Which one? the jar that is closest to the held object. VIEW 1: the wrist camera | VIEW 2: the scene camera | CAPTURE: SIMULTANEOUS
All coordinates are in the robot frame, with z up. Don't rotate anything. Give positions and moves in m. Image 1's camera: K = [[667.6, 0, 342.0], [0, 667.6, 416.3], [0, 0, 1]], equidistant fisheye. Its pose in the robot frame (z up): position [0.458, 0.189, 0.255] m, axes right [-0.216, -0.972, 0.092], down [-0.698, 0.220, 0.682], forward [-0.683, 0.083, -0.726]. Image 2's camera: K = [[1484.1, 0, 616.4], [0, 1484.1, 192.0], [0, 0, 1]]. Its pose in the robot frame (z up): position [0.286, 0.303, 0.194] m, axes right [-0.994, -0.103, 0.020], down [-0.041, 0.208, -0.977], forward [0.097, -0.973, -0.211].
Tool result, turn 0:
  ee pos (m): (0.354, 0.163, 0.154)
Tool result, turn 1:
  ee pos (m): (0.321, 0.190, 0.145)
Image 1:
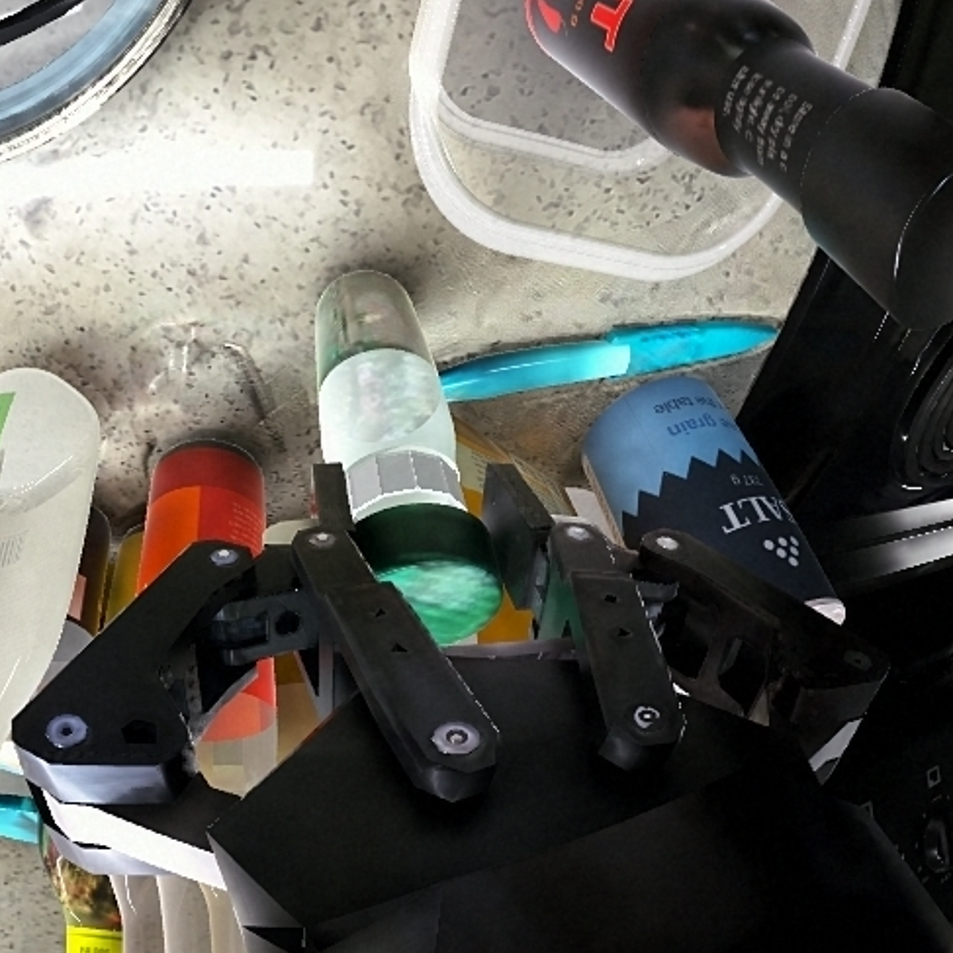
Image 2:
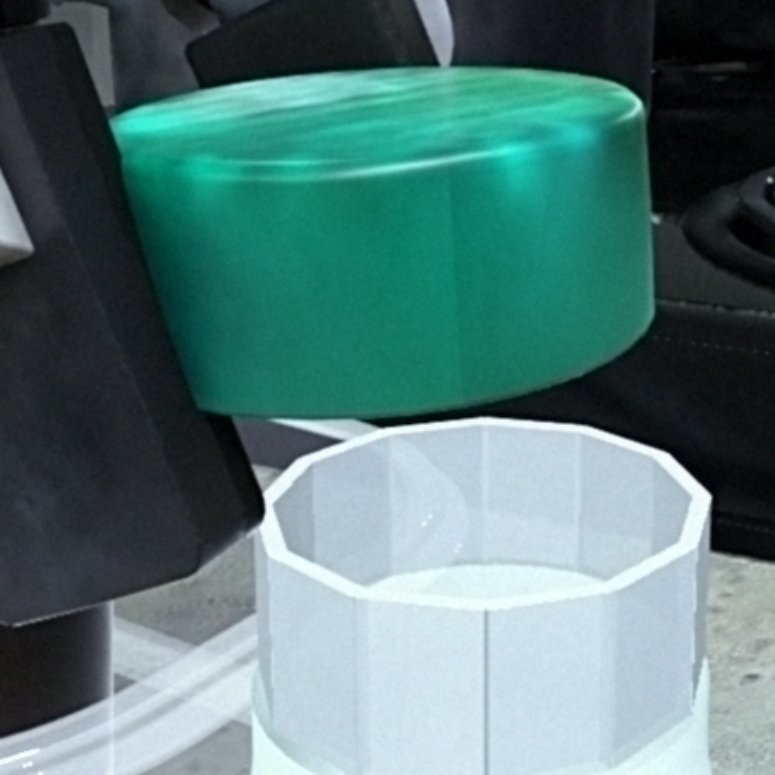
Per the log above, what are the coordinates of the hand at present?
(0.321, 0.190, 0.145)

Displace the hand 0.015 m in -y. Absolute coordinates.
(0.321, 0.175, 0.145)

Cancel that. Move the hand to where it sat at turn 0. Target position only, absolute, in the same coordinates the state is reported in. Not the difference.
(0.354, 0.163, 0.154)
